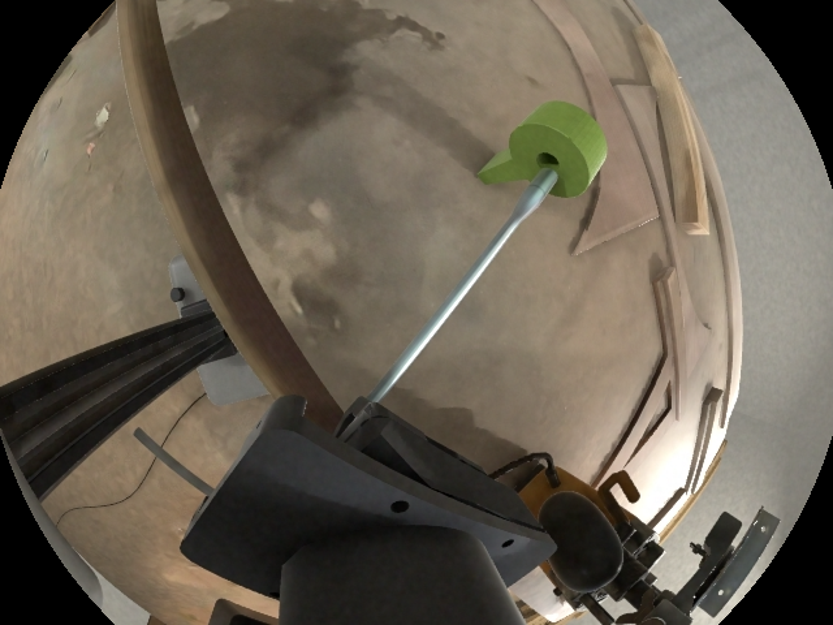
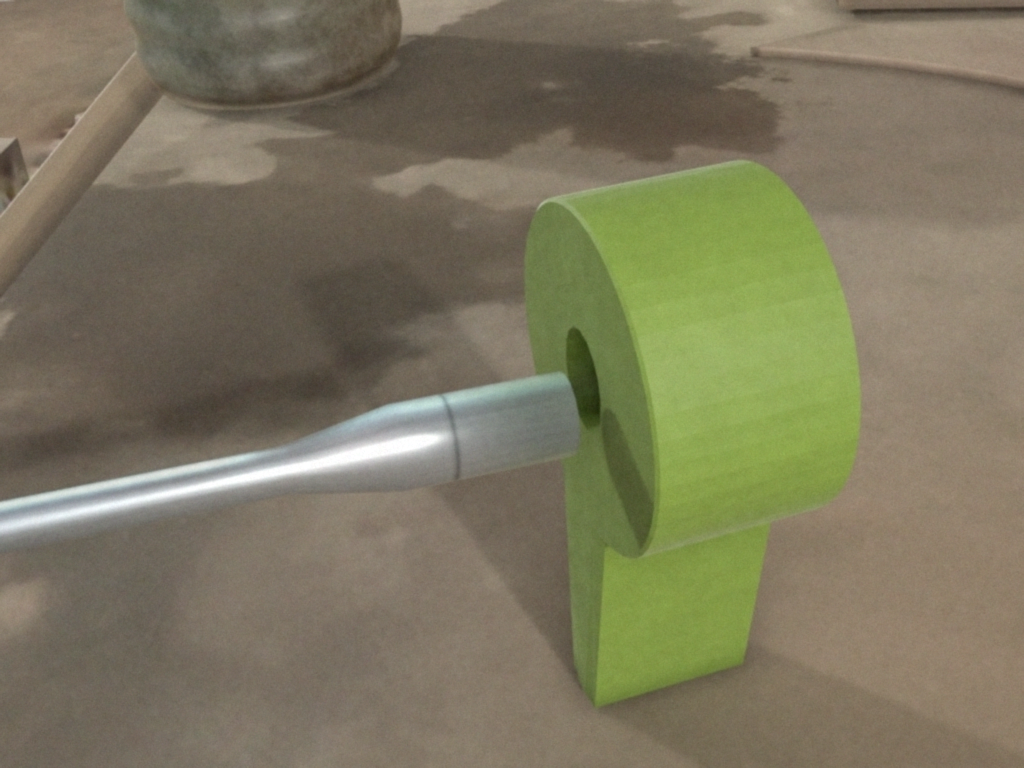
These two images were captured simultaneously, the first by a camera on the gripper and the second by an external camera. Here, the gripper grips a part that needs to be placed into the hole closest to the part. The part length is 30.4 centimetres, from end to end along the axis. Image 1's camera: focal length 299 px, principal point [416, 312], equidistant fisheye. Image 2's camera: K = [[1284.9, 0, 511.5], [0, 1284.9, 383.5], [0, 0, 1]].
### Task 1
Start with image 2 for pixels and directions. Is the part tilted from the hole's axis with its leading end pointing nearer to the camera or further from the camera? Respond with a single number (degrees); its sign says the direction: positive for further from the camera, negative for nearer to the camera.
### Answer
1
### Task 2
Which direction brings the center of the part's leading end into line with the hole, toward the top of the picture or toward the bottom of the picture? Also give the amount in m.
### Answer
0.0049 m up
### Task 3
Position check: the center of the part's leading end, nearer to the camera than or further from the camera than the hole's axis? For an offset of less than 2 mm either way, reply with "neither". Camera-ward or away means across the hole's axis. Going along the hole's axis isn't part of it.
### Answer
nearer
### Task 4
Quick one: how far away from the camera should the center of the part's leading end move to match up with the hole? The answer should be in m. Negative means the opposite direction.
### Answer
0.0048
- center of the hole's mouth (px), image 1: [547, 162]
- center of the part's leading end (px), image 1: [548, 175]
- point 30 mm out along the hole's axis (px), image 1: [526, 188]
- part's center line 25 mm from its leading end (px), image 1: [531, 196]
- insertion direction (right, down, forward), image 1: [0.64, -0.77, 0.08]
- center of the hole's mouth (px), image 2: [582, 380]
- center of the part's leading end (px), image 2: [567, 413]
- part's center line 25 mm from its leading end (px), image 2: [424, 445]
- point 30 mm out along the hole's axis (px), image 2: [416, 419]
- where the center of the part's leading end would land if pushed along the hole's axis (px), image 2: [597, 406]
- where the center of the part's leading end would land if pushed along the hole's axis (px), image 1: [552, 170]
